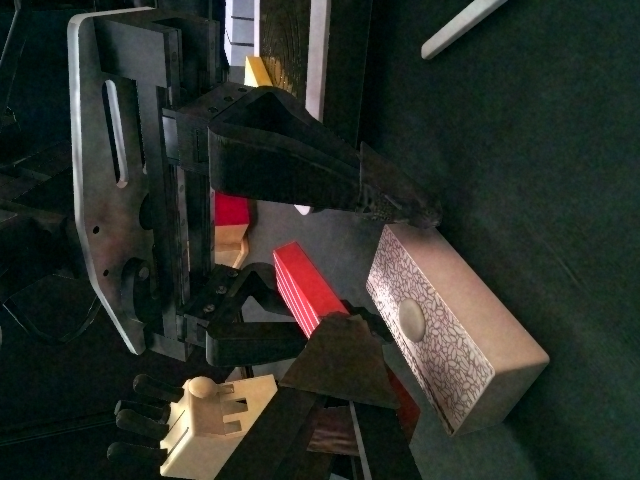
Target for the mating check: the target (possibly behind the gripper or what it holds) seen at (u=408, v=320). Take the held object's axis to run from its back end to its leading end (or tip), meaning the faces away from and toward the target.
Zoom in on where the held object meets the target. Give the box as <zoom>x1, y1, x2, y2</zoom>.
<zoom>170, 100, 550, 480</zoom>
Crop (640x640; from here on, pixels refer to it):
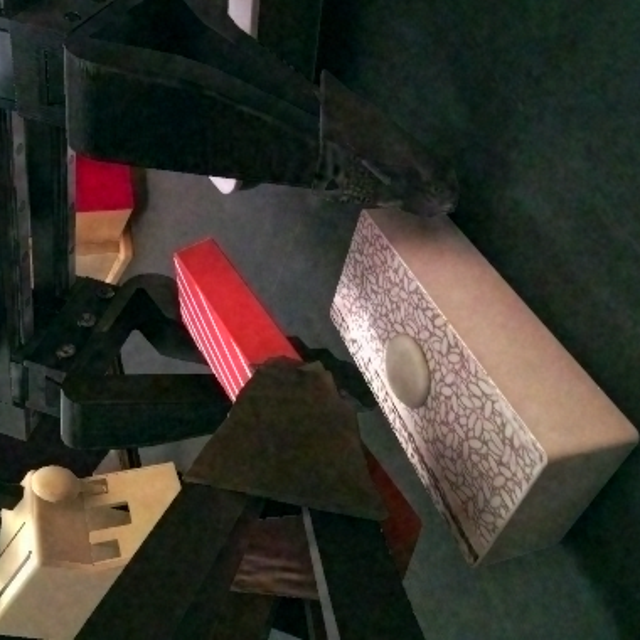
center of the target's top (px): (401, 371)
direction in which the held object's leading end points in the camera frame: [0.87, -0.34, 0.35]
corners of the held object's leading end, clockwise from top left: (210, 234), (426, 522), (404, 581), (216, 305)
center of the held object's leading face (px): (296, 387)
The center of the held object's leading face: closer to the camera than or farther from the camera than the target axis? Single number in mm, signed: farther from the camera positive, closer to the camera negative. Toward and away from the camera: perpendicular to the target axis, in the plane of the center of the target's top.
3
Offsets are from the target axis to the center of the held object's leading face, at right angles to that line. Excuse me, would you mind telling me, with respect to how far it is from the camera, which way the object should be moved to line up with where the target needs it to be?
Nearer the camera
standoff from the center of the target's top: 23 mm
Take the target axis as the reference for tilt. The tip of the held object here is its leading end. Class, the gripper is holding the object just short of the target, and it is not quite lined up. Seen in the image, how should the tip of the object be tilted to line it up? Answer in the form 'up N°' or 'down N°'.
down 16°
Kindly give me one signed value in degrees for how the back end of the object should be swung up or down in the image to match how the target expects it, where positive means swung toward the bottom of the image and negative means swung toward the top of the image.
-16°
